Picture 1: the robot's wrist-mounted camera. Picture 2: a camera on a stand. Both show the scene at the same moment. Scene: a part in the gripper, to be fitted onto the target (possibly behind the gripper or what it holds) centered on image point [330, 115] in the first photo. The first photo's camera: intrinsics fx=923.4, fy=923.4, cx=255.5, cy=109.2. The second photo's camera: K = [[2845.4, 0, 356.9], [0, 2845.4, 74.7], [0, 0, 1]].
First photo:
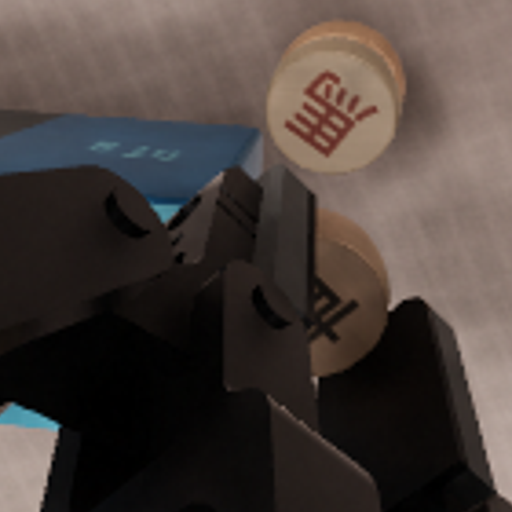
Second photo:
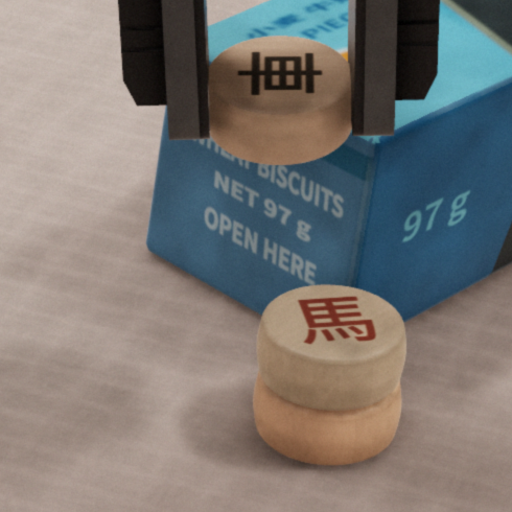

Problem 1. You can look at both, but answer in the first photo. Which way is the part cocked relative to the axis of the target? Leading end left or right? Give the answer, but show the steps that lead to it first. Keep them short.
Leading end at (305, 274)
10 mm back along its center line: (305, 308)
If it were straight, that would be at (297, 309)
The difference has a component of 7.6 px right
At about 6.82 px/mm, that's 7.6 / 6.82 = 1.1 mm
Its back end leans asin(1.1 / 10) = 6° that way, so its leading end points left
Answer: Left

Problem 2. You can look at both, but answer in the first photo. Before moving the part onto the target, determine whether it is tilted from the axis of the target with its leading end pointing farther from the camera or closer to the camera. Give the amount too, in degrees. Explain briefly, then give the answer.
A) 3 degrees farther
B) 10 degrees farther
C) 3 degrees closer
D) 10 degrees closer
Leading end at (305, 274)
10 mm back along its center line: (305, 308)
If it were straight, that would be at (297, 309)
The difference has a component of 2.8 px closer to the camera
At about 5.78 px/mm, that's 2.8 / 5.78 = 0.5 mm
Its back end leans asin(0.5 / 10) = 3° that way, so its leading end points farther from the camera
Answer: A

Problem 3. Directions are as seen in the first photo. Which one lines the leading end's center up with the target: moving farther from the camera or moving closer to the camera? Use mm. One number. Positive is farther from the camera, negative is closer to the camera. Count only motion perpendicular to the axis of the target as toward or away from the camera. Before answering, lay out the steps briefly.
The first photo: leading end at (305, 274), target at (330, 115)
The second photo: leading end at (280, 125), target at (333, 320)
Let g be the gap along the axis, d the offset away from the first photo's camera, and s the offset to the right in the first photo
s ≈ 2.6 mm
In the first photo it looks 25.2 mm out along the axis: 0.36 g + 0.93 d - 0.02 s = 25.2
In the second photo it looks 31.5 mm out along the axis: 0.84 g + 0.42 d - 0.34 s = 31.5
Solving: g = 31.0 mm, d = 15.2 mm
Answer: -15.2
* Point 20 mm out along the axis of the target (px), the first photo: (318, 158)
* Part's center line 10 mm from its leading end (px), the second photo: (279, 75)
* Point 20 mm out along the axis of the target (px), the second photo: (341, 218)
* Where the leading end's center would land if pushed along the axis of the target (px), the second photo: (269, 284)
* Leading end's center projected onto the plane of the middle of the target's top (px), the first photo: (325, 190)

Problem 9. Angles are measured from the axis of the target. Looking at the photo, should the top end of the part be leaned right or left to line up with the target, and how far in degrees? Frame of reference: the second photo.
Right, 3°

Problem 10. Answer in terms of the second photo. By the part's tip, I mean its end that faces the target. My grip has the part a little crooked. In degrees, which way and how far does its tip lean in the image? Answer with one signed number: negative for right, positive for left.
-3°

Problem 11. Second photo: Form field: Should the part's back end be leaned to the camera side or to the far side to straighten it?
The back end should be leaned 6° to the far side.

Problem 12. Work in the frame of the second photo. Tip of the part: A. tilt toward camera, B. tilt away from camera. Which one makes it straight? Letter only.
A

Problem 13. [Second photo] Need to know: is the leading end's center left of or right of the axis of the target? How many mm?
Left, 11.3 mm

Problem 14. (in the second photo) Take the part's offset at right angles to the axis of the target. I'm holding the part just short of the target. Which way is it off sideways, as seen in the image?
Left.
